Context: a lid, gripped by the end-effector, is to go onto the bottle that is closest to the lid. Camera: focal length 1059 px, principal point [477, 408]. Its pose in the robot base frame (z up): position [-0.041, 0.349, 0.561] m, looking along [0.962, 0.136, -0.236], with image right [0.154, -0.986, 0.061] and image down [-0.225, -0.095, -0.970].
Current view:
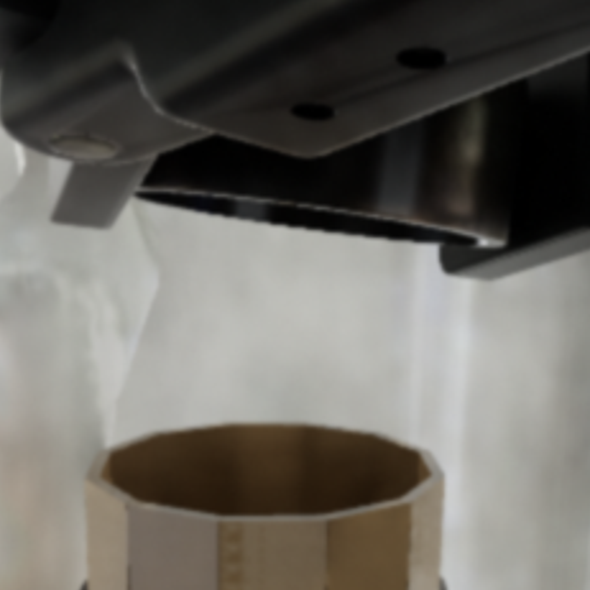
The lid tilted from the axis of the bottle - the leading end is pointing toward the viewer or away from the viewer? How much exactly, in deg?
Toward, 7 degrees
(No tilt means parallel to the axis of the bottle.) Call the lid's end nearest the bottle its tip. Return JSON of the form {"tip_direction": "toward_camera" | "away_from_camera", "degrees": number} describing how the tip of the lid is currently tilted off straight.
{"tip_direction": "toward_camera", "degrees": 7}
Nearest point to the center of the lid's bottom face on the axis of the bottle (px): [274, 224]
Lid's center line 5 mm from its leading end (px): [317, 176]
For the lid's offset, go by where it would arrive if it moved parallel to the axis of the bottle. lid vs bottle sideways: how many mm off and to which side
4.2 mm, right
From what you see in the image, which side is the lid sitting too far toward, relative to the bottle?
The right
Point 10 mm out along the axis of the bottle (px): [271, 374]
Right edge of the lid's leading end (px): [503, 247]
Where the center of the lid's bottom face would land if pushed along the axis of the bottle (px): [307, 441]
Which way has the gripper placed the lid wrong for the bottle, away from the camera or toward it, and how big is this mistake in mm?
Away from the camera, 8.7 mm.
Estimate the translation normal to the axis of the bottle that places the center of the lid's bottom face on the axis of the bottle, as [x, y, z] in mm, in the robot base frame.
[-9.6, 1.2, 0.0]
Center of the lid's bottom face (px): [312, 220]
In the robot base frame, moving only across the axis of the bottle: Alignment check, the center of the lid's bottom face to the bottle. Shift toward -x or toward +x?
-x
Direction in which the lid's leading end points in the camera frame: [-0.13, 0.99, 0.09]
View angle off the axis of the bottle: 73 degrees
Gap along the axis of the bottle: 0.0261 m
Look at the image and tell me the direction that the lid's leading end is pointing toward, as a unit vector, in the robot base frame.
[-0.15, 0.04, -0.99]
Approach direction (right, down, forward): [-0.06, 0.97, 0.24]
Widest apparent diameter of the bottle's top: 356 px
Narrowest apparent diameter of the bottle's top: 103 px
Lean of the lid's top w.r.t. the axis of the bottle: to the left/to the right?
Right
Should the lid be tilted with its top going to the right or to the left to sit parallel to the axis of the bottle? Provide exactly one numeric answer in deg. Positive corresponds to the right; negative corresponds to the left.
-5
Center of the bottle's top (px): [270, 462]
